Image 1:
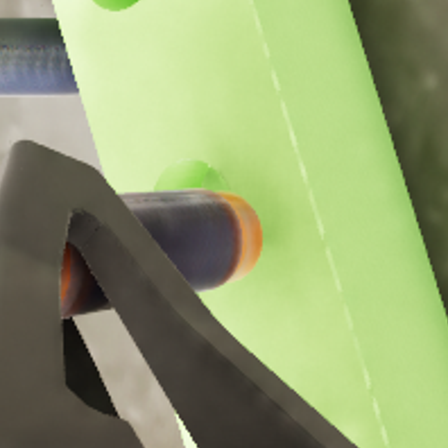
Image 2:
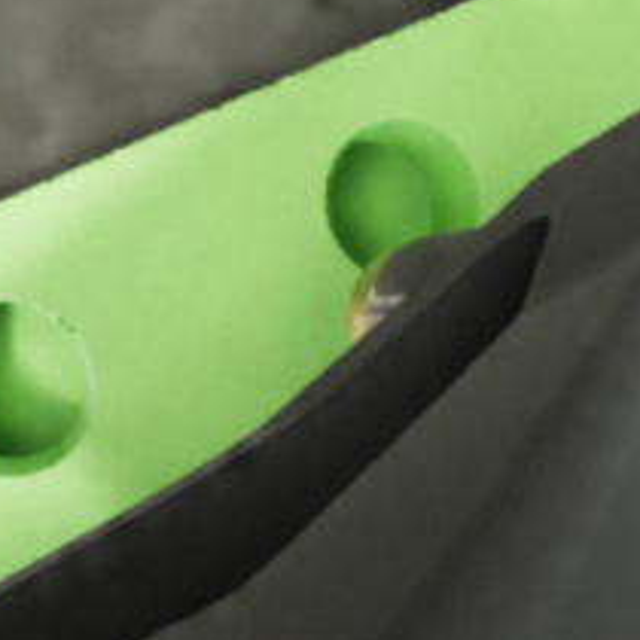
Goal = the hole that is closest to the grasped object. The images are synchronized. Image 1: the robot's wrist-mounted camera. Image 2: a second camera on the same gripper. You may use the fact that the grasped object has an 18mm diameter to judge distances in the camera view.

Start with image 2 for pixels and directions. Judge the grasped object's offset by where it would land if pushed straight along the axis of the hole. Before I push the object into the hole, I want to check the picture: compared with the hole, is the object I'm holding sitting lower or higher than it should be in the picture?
lower
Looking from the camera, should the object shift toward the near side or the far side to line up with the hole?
Far side
